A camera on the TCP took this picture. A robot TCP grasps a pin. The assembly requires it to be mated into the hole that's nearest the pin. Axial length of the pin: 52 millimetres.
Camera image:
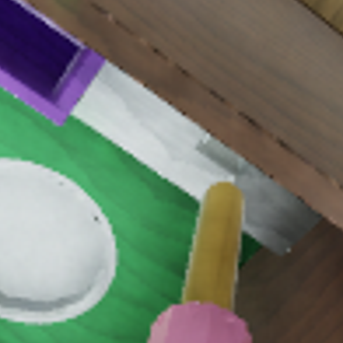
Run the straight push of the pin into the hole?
Not yet. Tilt the pin's back end 2° right and 8° to the near side, pivoting on its leading end. Move the pin 0.8 mm right and 2.3 mm to the near side. Then slide it straight in.
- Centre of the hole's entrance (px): (234, 144)
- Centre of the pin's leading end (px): (225, 188)
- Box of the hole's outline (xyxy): [198, 110, 271, 176]
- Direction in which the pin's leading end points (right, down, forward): [0.15, -0.64, 0.75]
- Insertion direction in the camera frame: [0.11, -0.54, 0.83]
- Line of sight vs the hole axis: 25°
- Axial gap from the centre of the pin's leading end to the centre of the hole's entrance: 10.8 mm
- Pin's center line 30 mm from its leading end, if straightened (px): (214, 314)
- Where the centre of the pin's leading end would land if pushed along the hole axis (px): (228, 156)
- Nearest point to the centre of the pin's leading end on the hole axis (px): (232, 175)
